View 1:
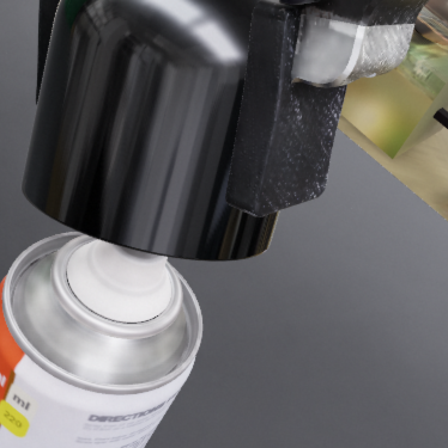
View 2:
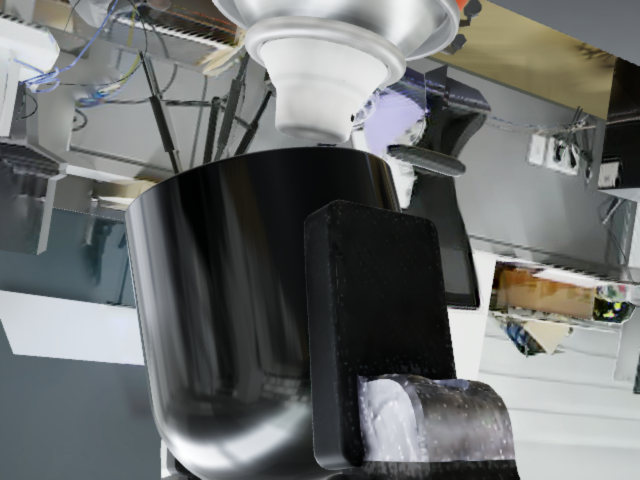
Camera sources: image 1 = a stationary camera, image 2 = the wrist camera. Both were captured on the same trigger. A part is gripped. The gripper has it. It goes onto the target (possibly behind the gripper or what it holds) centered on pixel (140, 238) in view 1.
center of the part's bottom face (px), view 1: (150, 210)
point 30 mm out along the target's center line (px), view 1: (186, 141)
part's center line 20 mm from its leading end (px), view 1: (172, 120)
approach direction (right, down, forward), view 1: [-0.44, 0.68, 0.59]
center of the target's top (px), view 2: (311, 135)
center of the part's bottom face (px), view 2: (261, 203)
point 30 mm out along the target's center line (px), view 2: (285, 284)
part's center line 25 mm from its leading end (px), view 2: (285, 327)
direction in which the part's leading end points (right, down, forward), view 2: [-0.21, -0.95, 0.24]
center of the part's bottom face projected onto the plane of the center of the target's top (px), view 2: (274, 129)
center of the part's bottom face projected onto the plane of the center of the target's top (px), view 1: (128, 257)
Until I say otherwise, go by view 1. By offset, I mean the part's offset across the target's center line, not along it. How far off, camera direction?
7.4 mm too close to the camera.
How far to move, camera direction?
7.4 mm away from the camera.
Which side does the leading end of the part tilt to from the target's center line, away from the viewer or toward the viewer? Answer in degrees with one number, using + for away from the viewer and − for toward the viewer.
-22
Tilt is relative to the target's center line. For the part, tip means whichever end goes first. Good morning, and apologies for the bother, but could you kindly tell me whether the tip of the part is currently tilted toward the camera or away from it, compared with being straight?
Toward
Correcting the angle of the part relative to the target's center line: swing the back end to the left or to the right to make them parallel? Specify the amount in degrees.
right, 11°
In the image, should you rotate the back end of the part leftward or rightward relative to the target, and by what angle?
Rightward, 11°
